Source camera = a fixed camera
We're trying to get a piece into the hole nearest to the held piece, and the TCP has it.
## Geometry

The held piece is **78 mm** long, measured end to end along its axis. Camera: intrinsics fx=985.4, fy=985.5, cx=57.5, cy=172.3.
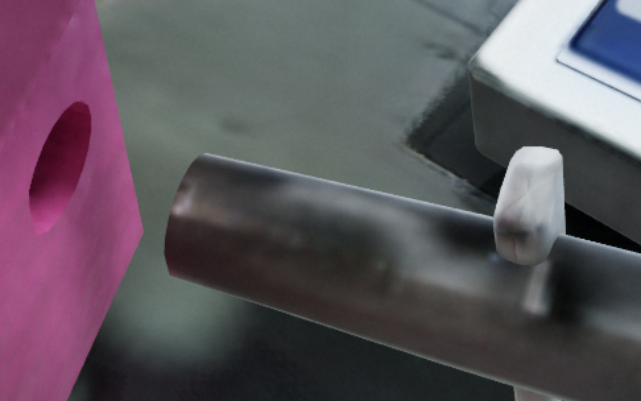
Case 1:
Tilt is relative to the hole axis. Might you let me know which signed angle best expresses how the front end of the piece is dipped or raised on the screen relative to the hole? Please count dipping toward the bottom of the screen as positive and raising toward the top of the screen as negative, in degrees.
+4°
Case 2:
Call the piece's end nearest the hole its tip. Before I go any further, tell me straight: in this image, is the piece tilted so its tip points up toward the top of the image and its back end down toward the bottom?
No
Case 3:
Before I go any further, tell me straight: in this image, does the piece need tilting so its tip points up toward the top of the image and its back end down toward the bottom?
Yes
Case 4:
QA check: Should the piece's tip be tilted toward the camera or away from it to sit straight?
The tip should be tilted 9° toward the camera.
